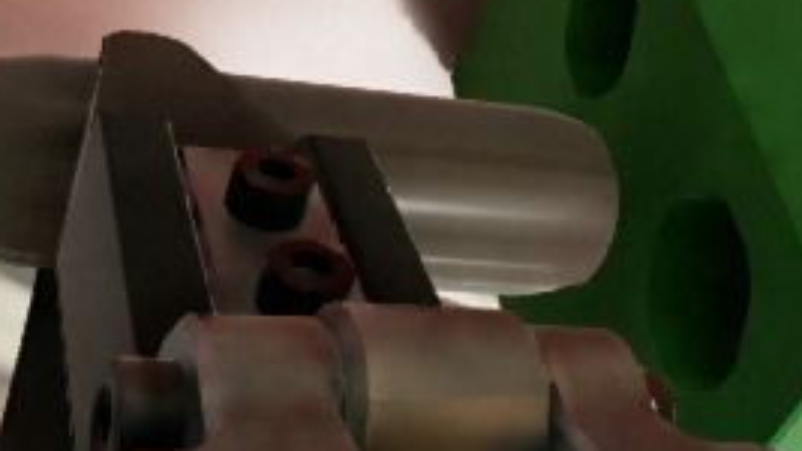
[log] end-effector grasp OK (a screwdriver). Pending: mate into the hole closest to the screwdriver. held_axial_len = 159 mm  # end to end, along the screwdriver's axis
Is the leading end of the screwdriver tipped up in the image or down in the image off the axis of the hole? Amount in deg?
0 degrees
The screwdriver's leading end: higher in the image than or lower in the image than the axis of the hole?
higher
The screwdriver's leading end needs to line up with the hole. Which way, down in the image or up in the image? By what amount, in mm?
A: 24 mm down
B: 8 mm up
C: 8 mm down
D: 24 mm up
C
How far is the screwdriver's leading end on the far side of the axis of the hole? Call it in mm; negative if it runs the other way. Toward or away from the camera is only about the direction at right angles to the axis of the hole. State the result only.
10
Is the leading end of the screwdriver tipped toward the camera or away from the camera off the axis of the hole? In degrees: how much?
away, 6 degrees
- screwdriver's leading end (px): (592, 206)
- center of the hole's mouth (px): (695, 289)
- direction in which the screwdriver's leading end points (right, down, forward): [0.87, 0.16, 0.46]
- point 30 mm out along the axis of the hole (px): (431, 273)
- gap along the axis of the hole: 8 mm
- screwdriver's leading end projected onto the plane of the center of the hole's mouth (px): (653, 211)
